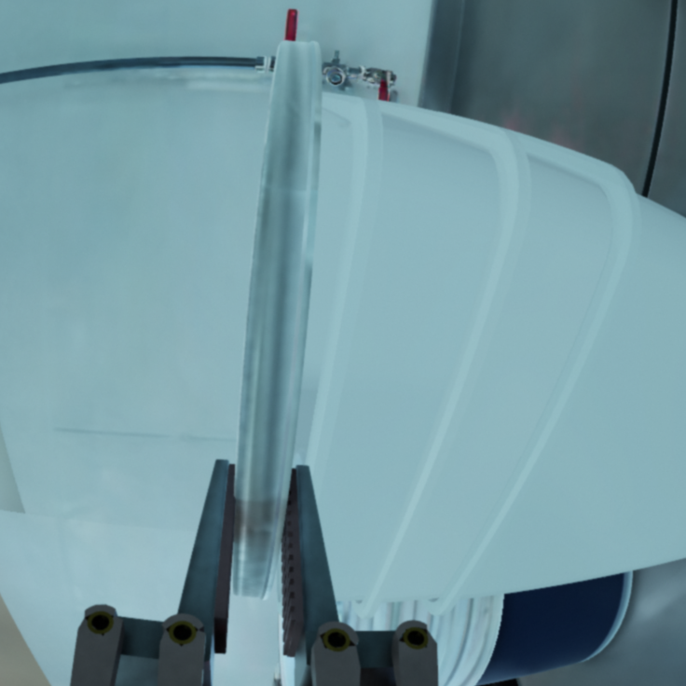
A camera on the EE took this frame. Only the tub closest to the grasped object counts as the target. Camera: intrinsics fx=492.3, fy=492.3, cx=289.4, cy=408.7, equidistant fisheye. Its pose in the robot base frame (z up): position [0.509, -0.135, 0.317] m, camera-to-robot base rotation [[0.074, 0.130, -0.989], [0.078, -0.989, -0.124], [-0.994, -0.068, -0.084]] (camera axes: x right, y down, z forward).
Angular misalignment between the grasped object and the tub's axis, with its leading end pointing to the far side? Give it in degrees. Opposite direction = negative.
0
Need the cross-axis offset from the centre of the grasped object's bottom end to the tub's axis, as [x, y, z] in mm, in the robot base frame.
[-0.7, 1.4, 0.0]
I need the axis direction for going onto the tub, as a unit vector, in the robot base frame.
[0.00, 0.00, -1.00]
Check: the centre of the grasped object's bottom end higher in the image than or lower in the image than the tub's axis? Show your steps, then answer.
Leading end at [281, 319], tub at [294, 318]
Gap along the axis ≈ 6.9 mm
Pushed straight on, it lands at [294, 320]
Its miss has a component of 2.5 px toward the bottom of the picture
Scale that way ≈ 1.85 px/mm
Offset = 2.5 / 1.85 = 1.4 mm
=> Lower
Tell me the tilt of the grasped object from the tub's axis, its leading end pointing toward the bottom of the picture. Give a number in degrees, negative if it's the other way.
0
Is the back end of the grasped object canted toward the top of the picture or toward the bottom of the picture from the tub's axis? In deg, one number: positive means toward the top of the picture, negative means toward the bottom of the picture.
0
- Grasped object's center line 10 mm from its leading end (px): [263, 318]
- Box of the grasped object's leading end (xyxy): [261, 41, 321, 598]
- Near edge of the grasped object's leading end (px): [307, 323]
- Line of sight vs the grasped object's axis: 87°
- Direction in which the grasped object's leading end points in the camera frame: [0.99, 0.08, 0.08]
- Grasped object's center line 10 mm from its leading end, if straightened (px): [263, 318]
